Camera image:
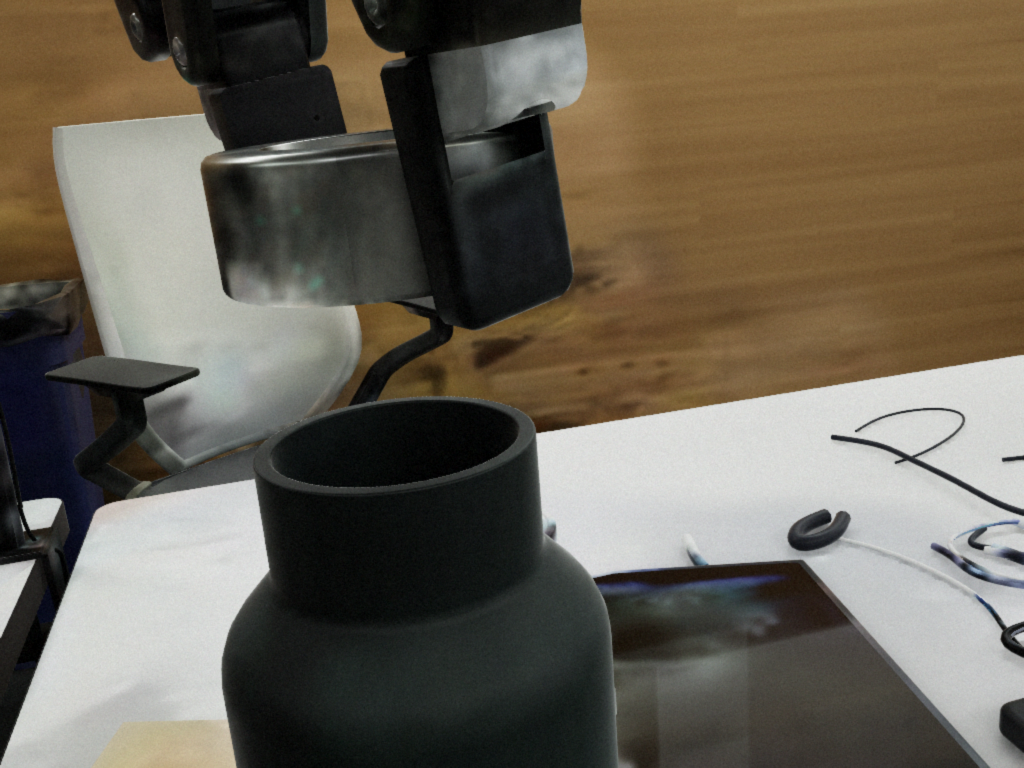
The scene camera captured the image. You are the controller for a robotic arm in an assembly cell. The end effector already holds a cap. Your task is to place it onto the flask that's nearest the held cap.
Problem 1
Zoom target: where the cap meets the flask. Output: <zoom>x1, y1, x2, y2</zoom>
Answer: <zoom>60, 100, 590, 630</zoom>
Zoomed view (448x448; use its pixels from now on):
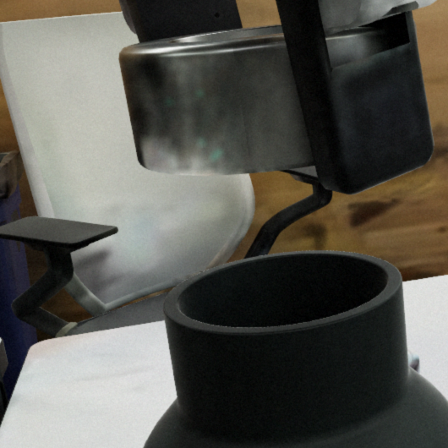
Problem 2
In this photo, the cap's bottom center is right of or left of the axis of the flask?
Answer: right
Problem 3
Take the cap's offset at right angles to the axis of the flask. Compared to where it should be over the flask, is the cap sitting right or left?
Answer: right
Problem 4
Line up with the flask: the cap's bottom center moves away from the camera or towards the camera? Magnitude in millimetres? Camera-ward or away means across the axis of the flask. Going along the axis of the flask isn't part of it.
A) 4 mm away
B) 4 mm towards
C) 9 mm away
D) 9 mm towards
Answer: B
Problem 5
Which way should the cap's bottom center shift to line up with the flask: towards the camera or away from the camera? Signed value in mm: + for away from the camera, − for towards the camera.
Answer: -4
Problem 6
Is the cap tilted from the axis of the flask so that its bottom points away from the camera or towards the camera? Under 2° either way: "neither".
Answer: neither
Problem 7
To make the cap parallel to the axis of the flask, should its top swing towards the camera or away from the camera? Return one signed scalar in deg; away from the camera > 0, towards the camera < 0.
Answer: 0
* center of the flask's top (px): (283, 285)
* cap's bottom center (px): (283, 142)
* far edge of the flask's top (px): (280, 251)
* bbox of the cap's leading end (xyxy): [139, 116, 424, 176]
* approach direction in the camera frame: [0.08, 0.95, 0.29]
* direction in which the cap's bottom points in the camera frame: [0.10, 0.95, 0.29]
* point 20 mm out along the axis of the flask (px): (272, 190)
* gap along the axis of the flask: 29 mm
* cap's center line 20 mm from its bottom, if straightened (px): (272, 40)
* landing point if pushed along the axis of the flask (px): (298, 277)
